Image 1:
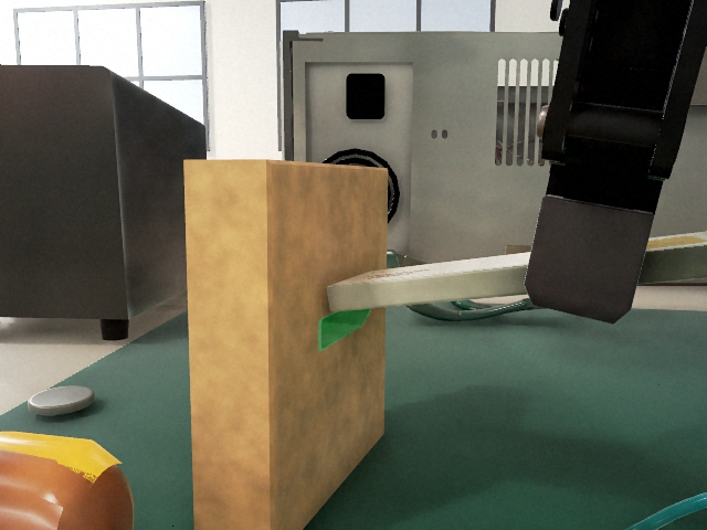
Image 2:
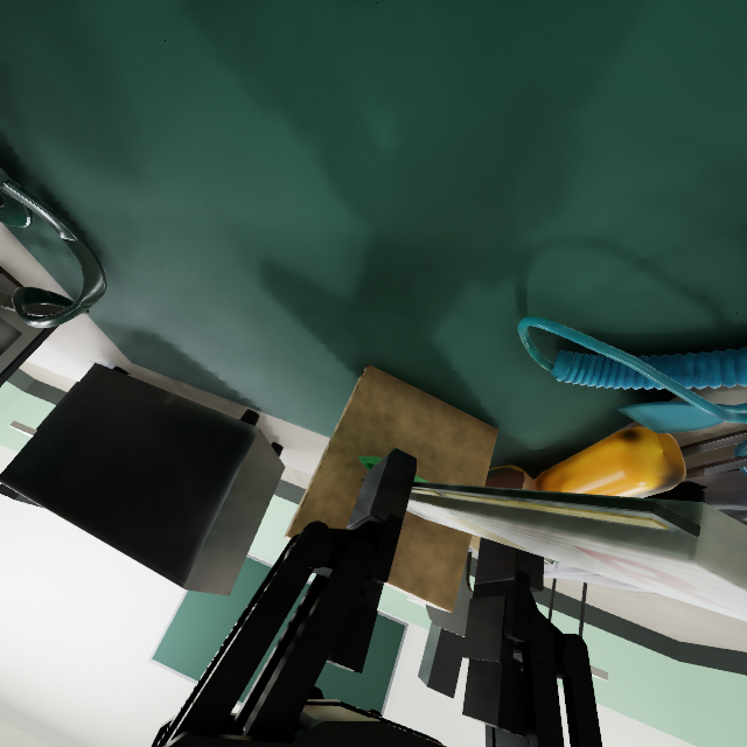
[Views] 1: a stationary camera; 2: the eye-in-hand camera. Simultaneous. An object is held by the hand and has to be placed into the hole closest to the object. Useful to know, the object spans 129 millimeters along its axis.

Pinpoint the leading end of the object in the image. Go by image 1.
[354, 288]
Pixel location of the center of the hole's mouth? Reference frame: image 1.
[347, 320]
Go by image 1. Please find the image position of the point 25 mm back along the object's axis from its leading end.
[454, 278]
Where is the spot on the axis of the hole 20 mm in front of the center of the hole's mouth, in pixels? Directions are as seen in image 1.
[426, 328]
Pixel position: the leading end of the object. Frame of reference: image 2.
[395, 496]
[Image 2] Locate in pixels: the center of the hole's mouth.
[396, 475]
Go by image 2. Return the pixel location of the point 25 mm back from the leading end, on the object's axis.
[416, 500]
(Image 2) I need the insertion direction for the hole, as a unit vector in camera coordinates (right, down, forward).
[-0.27, 0.40, 0.88]
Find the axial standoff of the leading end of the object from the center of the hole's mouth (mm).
2.5
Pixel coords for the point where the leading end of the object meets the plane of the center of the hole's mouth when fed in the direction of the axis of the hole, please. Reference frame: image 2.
[393, 496]
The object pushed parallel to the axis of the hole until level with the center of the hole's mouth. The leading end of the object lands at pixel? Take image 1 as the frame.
[345, 287]
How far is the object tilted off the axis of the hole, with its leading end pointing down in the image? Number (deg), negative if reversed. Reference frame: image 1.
+9
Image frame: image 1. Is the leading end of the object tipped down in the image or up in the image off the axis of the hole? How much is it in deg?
9° down
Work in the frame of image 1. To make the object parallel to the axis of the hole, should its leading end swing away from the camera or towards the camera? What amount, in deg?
4° towards
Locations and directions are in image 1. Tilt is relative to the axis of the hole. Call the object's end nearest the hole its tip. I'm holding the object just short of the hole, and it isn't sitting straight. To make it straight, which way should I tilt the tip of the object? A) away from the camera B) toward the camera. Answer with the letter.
B
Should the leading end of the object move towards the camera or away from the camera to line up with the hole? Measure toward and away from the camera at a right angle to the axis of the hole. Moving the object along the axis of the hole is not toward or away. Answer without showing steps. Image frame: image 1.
away
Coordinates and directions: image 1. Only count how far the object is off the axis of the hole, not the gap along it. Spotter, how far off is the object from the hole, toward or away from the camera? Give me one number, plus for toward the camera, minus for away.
+3.5 mm
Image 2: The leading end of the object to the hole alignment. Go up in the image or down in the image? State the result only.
up
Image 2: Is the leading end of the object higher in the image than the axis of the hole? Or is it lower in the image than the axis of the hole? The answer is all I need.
lower
